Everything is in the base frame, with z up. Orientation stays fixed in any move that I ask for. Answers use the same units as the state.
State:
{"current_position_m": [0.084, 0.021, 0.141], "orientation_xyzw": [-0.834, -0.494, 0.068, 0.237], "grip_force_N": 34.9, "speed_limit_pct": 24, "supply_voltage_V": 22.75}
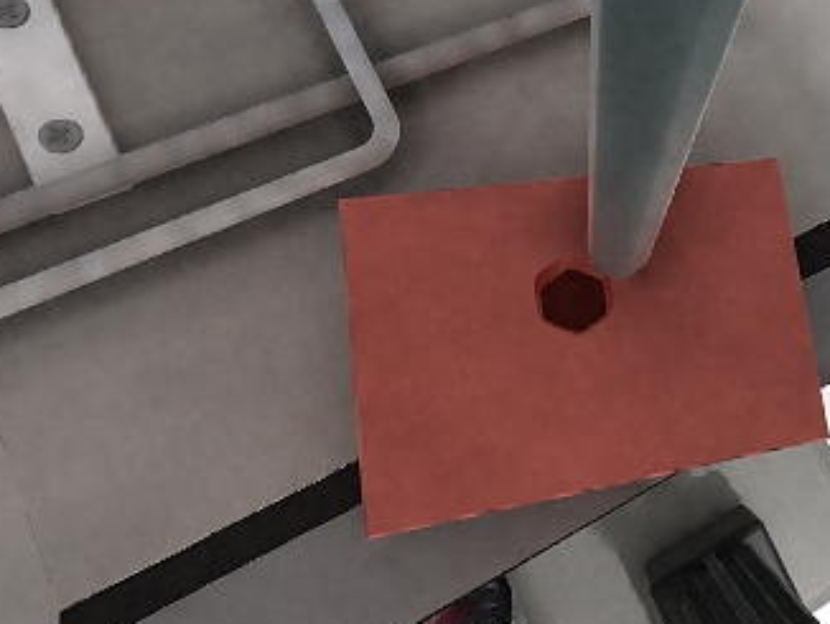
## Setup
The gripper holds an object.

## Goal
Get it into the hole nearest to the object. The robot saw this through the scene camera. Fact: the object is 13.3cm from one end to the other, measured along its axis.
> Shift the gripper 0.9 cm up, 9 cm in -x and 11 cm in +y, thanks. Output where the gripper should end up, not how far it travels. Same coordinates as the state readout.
[-0.006, 0.131, 0.150]
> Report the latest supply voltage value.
22.75 V
